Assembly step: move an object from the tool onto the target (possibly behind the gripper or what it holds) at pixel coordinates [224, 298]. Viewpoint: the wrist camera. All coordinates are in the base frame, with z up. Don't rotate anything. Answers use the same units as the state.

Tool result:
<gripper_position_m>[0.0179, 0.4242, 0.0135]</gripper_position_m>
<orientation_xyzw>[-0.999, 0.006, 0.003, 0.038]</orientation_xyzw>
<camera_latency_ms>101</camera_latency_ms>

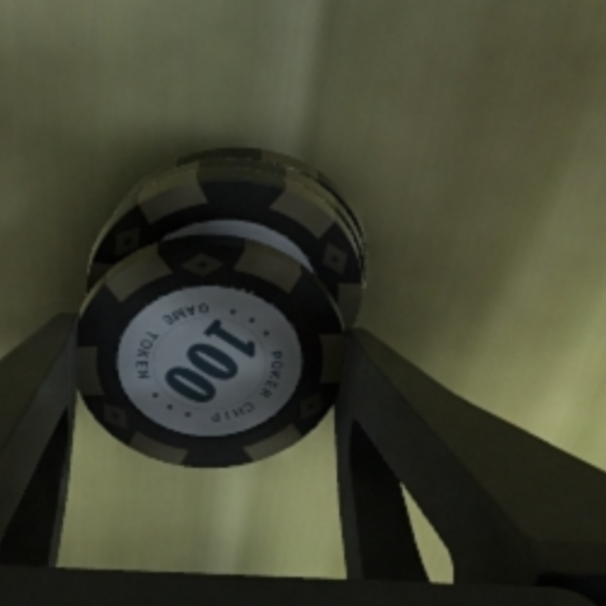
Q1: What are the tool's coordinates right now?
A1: [0.0179, 0.4242, 0.0135]
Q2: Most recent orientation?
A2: [-0.999, 0.006, 0.003, 0.038]
